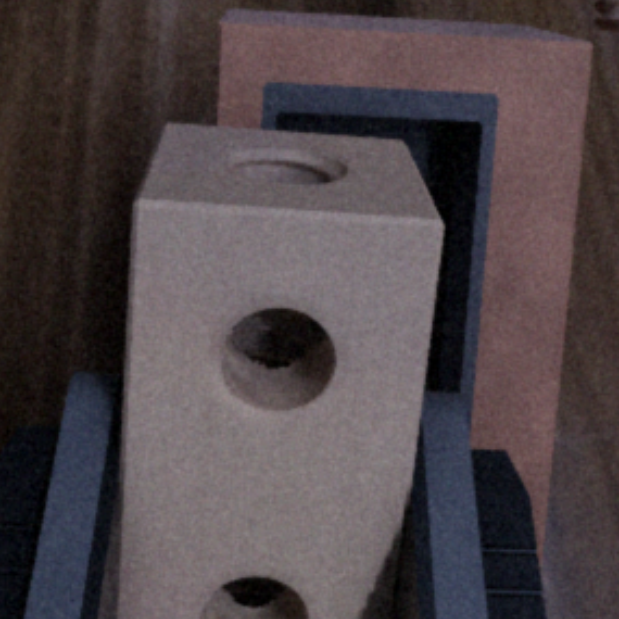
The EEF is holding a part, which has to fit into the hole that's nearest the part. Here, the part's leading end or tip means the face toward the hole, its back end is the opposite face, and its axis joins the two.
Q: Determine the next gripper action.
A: Swing the part's back end 5 degrees towards the camera, pivoting on its leading end. Shift the part 15 mm right and 5 mm away from the camera. Then guide it straight in.
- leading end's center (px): [265, 359]
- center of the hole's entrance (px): [366, 318]
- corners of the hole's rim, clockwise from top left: [276, 111], [482, 122], [450, 512], [255, 506]
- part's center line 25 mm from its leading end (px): [265, 470]
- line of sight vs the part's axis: 27 degrees
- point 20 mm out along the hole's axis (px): [380, 370]
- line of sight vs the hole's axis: 20 degrees
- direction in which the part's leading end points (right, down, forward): [-0.04, -0.25, 0.97]
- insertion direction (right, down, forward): [-0.04, -0.15, 0.99]
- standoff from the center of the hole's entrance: 24 mm
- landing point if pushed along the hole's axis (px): [265, 299]
